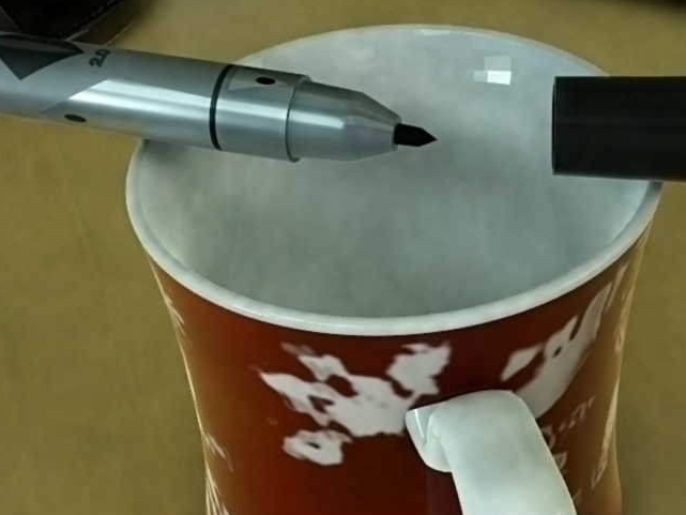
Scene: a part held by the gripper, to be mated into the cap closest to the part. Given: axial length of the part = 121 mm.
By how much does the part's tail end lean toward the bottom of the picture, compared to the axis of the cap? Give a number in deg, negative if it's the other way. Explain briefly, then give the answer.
Leading end at x=437, y=140
50 mm back along its center line: x=162, y=97
If it were straight, that would be at x=148, y=139
The difference has a component of 41.6 px toward the top of the picture
At about 5.76 px/mm, that's 41.6 / 5.76 = 7.2 mm
Its tail end leans asin(7.2 / 50) = 8° that way, so its leading end points toward the bottom of the picture
=> -8

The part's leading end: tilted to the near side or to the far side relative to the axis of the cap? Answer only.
near side

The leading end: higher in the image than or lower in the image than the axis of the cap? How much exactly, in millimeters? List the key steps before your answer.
Leading end at x=437, y=140, cap at x=553, y=126
Gap along the axis ≈ 18.7 mm
Pushed straight in, it lands at x=553, y=140
Its miss has a component of 13.8 px toward the bottom of the picture
Scale that way ≈ 6.24 px/mm
Offset = 13.8 / 6.24 = 2.2 mm
=> lower, 2.2 mm

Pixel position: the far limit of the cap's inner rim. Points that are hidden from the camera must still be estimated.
x=553, y=126

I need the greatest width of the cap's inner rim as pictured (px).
86 px

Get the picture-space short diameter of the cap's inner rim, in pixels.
2 px

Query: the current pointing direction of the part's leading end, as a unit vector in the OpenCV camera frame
[0.95, 0.17, -0.27]

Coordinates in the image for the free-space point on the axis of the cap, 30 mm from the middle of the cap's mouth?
x=368, y=126
